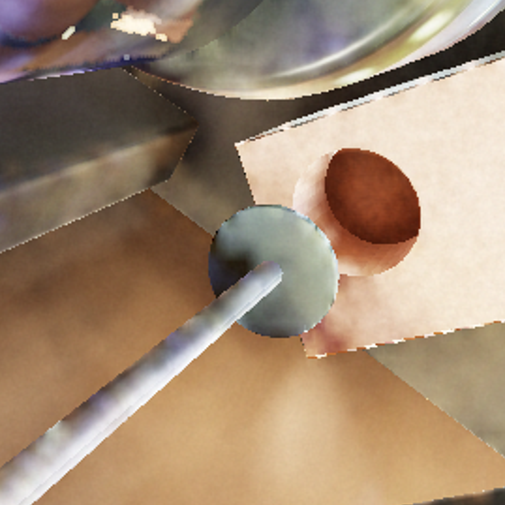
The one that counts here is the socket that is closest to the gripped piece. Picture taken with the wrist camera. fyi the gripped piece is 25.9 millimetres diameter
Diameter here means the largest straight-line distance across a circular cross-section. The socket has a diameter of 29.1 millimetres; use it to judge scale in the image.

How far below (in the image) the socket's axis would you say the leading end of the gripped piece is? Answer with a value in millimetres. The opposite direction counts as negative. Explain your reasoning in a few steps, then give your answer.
Leading end at (273, 270), socket at (354, 213)
Gap along the axis ≈ 33.7 mm
Pushed straight in, it lands at (322, 227)
Its miss has a component of 17.3 px toward the bottom of the picture
Scale that way ≈ 4.32 px/mm
Offset = 17.3 / 4.32 = 4.0 mm
So: 4.0
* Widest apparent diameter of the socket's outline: 133 px
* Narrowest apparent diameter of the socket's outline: 123 px
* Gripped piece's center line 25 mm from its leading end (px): (222, 312)
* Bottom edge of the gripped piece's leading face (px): (272, 334)
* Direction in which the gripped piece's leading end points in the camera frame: [0.40, -0.17, 0.90]
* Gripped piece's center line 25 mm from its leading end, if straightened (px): (223, 313)
